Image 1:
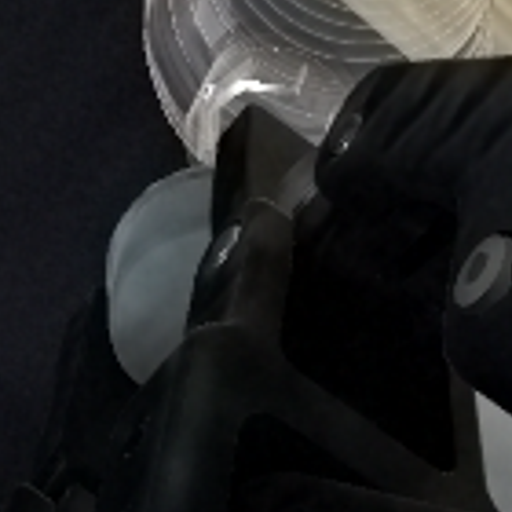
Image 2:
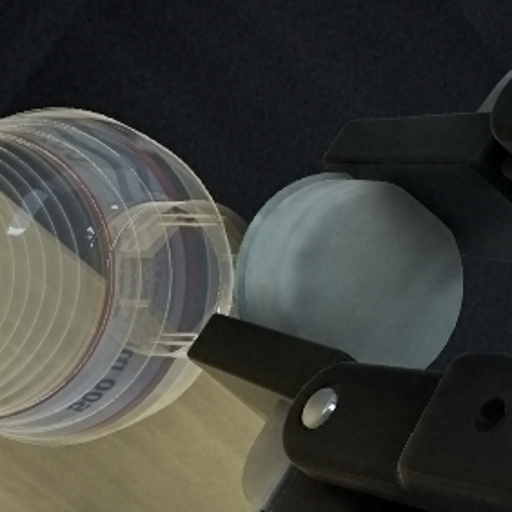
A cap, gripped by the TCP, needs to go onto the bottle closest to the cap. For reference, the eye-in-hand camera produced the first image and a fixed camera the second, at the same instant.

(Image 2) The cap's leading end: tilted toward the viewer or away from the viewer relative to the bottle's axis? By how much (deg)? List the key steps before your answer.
Leading end at (332,280)
10 mm back along its center line: (368,286)
If it were straight, that would be at (382,281)
The difference has a component of 12.2 px toward the viewer
At about 5.89 px/mm, that's 12.2 / 5.89 = 2.1 mm
Its rear end leans asin(2.1 / 10) = 12° that way, so its leading end points away from the viewer
So: 12 deg away
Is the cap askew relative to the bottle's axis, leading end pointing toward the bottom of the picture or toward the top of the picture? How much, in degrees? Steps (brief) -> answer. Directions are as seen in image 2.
Leading end at (332,280)
10 mm back along its center line: (368,286)
If it were straight, that would be at (382,281)
The difference has a component of 4.9 px toward the bottom of the picture
At about 7.79 px/mm, that's 4.9 / 7.79 = 0.6 mm
Its rear end leans asin(0.6 / 10) = 3° that way, so its leading end points toward the top of the picture
So: 3 deg up
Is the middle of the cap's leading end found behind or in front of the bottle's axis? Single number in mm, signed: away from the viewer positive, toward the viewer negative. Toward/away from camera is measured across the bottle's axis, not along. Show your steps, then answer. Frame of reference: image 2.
Image 2: leading end at (332,280), bottle at (202,279)
Image 1: leading end at (220,270), bottle at (265,146)
Let g be the gap along the axis, d the offset away from image 2's camera, and s the offset downward in image 2
s ≈ -0.3 mm
In image 2 it looks 17.6 mm out along the axis: 0.54 g + 0.84 d = 17.6
In image 1 it looks 0.6 mm across the axis (right is positive): -0.96 d - 0.28 s = 0.6
Solving: g = 33.4 mm, d = -0.5 mm
So: -0.5
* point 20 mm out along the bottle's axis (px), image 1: (237,215)
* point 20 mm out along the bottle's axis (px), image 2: (277,281)
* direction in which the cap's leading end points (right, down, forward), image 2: [-0.40, -0.06, 0.91]
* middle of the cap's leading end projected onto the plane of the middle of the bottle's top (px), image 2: (199,278)
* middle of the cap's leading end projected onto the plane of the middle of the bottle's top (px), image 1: (268,149)
